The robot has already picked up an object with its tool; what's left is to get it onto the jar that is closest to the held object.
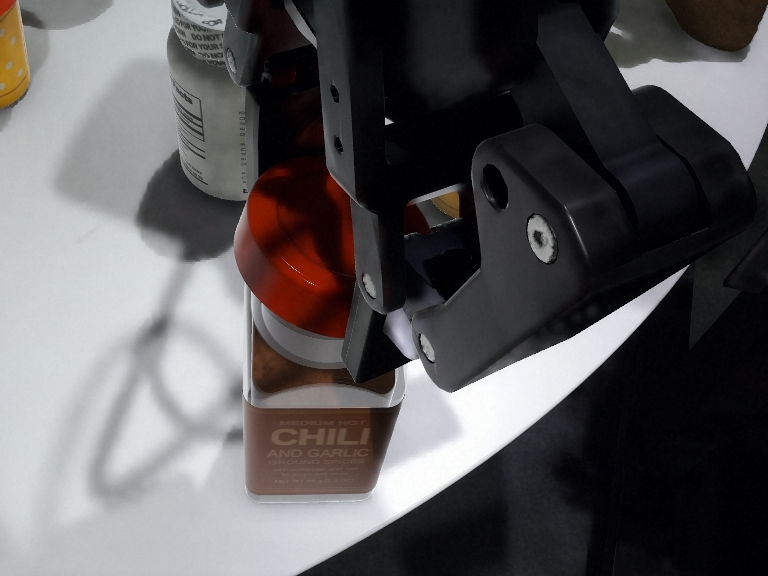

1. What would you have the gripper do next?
Swing the object's tail end 13° left and 9° towards the camera, pivoting on its lower end. Move the object 1 mm right and 2 mm away from the camera. Then push it straight on.
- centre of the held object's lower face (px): (327, 261)
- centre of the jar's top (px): (331, 270)
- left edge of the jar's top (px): (251, 260)
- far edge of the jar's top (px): (339, 207)
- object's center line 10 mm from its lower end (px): (340, 233)
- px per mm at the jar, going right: 4.2
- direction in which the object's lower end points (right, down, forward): [-0.35, 0.61, 0.71]
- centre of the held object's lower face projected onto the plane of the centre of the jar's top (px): (325, 276)
